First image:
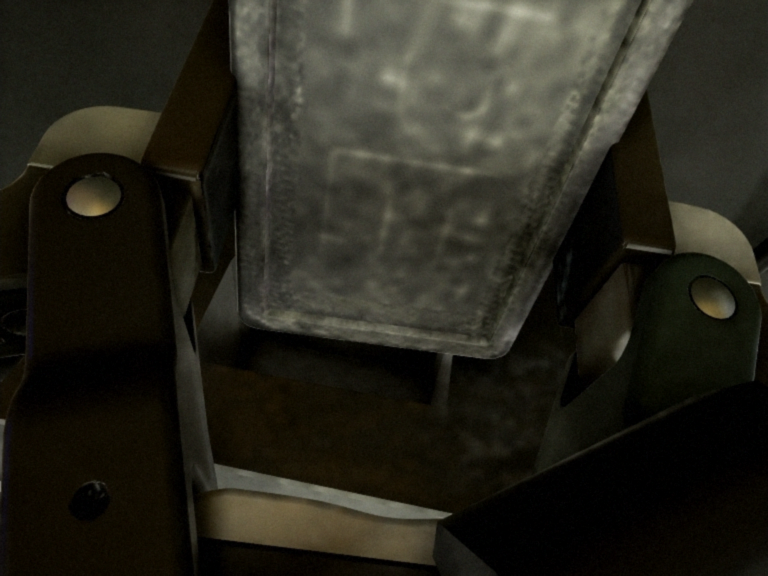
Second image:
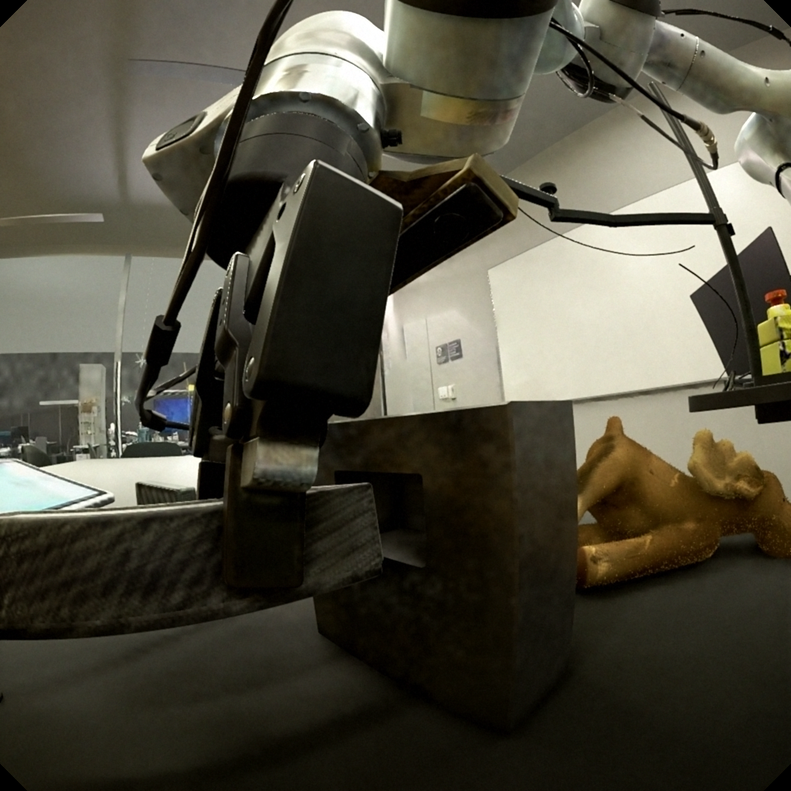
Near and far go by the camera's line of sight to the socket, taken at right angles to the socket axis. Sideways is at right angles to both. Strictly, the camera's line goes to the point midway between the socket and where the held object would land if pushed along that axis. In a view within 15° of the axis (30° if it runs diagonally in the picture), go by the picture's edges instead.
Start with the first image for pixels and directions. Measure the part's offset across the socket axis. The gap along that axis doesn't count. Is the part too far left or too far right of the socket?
right
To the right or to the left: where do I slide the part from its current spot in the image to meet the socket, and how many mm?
To the left, 8.6 mm
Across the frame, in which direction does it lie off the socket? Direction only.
right
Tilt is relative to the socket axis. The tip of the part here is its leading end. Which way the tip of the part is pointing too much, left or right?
It points too much to the left.
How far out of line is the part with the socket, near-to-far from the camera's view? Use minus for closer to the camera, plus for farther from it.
+2.3 mm
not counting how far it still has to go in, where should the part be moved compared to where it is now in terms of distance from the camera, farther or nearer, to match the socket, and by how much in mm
nearer, 2.3 mm
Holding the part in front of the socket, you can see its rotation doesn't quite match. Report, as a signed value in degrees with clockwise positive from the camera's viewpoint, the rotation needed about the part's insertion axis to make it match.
+6 degrees
